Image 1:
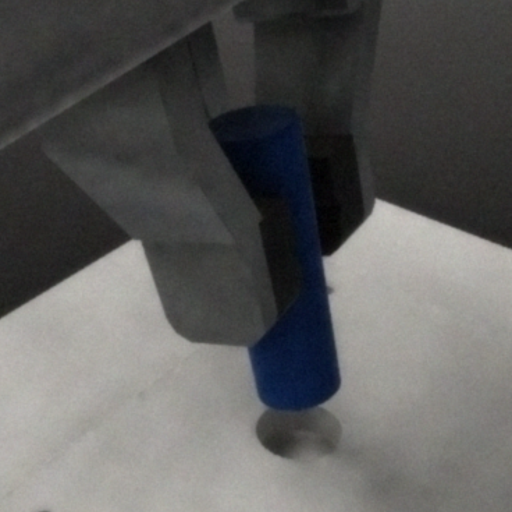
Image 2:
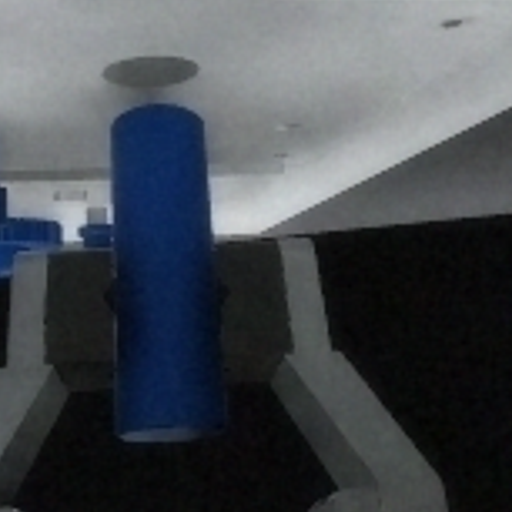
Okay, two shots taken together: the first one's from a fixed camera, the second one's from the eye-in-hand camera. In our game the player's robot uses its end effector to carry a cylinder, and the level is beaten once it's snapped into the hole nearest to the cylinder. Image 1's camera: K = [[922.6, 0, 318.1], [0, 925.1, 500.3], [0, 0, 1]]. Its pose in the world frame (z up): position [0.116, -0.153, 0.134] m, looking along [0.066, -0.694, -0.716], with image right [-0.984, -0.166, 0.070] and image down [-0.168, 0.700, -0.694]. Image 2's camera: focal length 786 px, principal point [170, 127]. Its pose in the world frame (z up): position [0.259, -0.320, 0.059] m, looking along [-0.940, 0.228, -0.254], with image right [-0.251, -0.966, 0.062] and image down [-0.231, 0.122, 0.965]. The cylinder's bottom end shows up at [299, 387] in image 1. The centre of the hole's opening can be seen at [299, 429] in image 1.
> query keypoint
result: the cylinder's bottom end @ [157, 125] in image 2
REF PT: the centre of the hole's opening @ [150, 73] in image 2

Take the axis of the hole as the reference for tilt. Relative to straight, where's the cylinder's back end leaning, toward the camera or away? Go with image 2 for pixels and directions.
It's leaning toward the camera.

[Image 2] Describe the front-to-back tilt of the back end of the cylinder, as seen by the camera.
Leaning toward the camera

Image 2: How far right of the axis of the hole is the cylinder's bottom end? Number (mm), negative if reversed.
0.6

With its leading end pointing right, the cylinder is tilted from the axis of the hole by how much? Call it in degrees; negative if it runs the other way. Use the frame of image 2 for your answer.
1

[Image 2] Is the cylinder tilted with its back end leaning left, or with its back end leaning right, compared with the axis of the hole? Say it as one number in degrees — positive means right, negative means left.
-1

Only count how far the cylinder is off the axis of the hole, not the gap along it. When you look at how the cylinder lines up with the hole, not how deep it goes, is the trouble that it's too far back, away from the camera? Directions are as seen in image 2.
No
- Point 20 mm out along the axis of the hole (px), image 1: [305, 345]
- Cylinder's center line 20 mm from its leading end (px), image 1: [281, 292]
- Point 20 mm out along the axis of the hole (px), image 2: [157, 187]
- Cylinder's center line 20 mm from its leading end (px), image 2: [162, 238]
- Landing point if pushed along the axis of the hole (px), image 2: [153, 71]
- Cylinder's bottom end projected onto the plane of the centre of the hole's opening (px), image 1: [296, 426]
